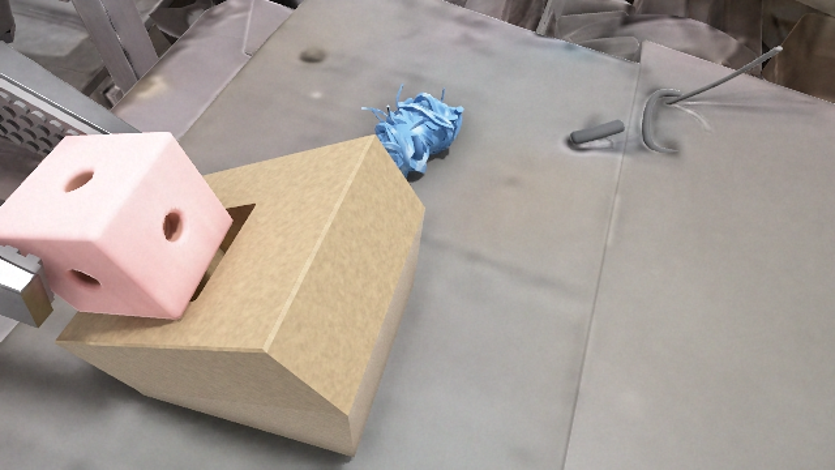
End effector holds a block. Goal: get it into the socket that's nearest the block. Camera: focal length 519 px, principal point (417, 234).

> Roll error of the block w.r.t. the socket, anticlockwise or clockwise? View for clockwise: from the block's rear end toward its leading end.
Anticlockwise
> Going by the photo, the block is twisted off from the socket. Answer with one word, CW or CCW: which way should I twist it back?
CW
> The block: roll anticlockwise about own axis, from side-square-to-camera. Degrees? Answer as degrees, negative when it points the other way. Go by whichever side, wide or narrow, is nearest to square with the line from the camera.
31
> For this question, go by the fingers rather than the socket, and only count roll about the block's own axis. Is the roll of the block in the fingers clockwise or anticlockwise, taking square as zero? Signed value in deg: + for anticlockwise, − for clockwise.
7
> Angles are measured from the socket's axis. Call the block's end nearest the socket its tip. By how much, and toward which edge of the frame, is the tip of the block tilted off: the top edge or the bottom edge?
6° toward the bottom edge
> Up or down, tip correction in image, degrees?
Up 6°
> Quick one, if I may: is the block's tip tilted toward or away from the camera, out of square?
Away
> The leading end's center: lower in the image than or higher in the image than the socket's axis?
Lower
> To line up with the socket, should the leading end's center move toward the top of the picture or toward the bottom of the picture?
Up
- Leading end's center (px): (160, 265)
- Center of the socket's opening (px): (190, 253)
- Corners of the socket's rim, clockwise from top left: (186, 215), (257, 202), (195, 301), (122, 304)
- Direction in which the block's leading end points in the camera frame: [0.21, 0.64, 0.74]
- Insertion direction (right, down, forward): [0.46, 0.64, 0.62]
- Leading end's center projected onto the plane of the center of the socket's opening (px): (173, 275)
